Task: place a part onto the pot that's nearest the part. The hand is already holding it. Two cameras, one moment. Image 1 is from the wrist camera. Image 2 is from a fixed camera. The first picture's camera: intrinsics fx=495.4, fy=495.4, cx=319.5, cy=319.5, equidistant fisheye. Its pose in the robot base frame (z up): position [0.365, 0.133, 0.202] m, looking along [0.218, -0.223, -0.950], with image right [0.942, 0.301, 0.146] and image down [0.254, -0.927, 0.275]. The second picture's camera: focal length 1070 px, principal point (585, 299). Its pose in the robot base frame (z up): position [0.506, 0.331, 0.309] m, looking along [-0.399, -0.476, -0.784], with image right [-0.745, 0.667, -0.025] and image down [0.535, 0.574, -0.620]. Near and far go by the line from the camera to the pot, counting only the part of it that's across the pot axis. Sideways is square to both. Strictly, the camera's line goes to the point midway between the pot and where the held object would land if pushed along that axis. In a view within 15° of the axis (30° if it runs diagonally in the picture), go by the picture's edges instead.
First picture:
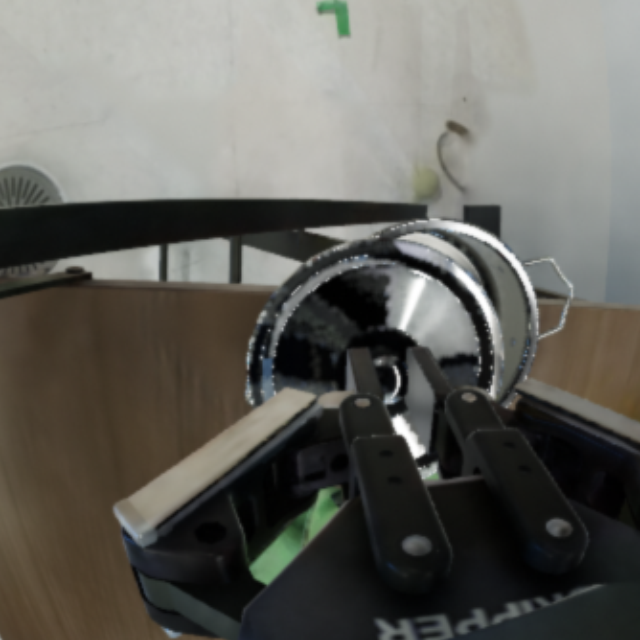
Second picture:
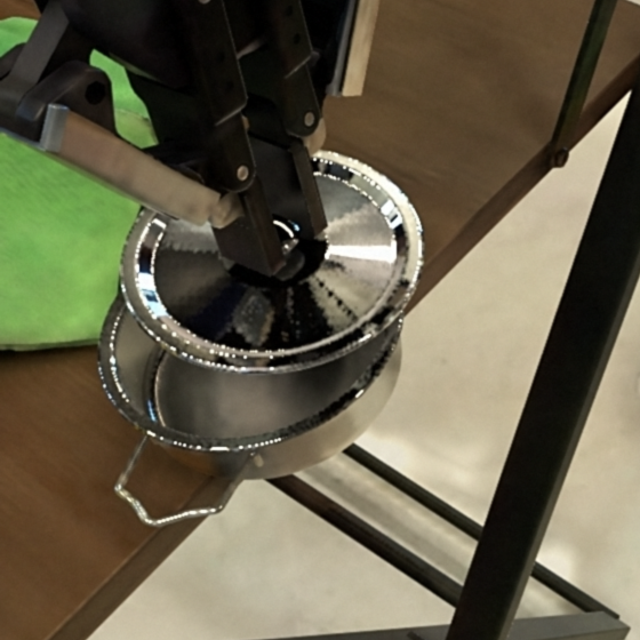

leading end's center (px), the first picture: (380, 371)
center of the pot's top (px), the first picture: (432, 346)
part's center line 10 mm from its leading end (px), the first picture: (386, 379)
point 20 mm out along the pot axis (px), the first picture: (451, 365)
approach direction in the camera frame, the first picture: [-0.15, -0.28, 0.95]
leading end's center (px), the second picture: (276, 256)
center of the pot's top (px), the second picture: (252, 318)
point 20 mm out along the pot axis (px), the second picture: (235, 279)
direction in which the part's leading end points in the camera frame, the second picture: [-0.08, 0.61, 0.78]
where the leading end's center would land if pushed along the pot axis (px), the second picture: (280, 266)
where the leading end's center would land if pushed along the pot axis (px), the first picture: (376, 366)

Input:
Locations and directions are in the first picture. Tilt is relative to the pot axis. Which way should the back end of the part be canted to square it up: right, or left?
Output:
It should be canted right.

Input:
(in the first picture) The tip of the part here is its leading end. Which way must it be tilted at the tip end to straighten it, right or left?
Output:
left

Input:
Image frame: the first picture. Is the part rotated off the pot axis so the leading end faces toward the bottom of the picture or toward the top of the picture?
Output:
down

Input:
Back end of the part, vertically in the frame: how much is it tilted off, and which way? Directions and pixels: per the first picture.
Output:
6°, up

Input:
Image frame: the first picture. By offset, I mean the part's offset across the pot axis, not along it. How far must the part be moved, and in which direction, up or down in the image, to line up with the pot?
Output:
6.9 mm up

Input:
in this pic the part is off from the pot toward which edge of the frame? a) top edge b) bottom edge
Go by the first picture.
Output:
b
